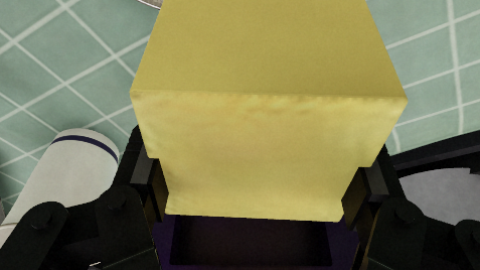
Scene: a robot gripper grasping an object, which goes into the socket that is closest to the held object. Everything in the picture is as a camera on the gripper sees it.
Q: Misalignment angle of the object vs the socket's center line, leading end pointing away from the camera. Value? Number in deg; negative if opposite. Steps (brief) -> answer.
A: If it were straight, the object would be seen about 38° from end-on
It's seen about 37° from end-on
Its rear end leans 38 - 37 = 1° toward the camera, so its leading end points away from the camera
Answer: 1

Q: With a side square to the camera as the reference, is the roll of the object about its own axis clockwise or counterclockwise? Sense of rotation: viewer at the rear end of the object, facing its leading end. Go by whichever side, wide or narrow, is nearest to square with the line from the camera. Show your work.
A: Across its leading end, its midline runs from (177, 148) to (328, 155)
Square to the camera, that would run from (178, 144) to (328, 159)
So it's rolled about 4° counterclockwise
Answer: counterclockwise

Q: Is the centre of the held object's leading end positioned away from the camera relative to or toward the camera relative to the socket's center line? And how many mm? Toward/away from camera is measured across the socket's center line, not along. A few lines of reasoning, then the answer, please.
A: Leading end at (252, 152), socket at (249, 196)
Gap along the axis ≈ 25.3 mm
Pushed straight in, it lands at (250, 181)
Its miss has a component of 15.6 px away from the camera
Scale that way ≈ 1.65 px/mm
Offset = 15.6 / 1.65 = 9.5 mm
Answer: 9.5 mm away

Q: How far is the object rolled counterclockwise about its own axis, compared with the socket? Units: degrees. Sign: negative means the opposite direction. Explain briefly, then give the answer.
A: Across its leading end, its midline runs from (177, 148) to (328, 155)
Matched to the socket, that would run from (177, 150) to (327, 153)
So it's rolled about 2° clockwise
Answer: -2
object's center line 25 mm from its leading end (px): (256, 116)
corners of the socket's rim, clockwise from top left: (186, 143), (310, 145), (333, 266), (168, 265)
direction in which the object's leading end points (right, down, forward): [-0.03, 0.66, 0.75]
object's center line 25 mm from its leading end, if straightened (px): (255, 115)
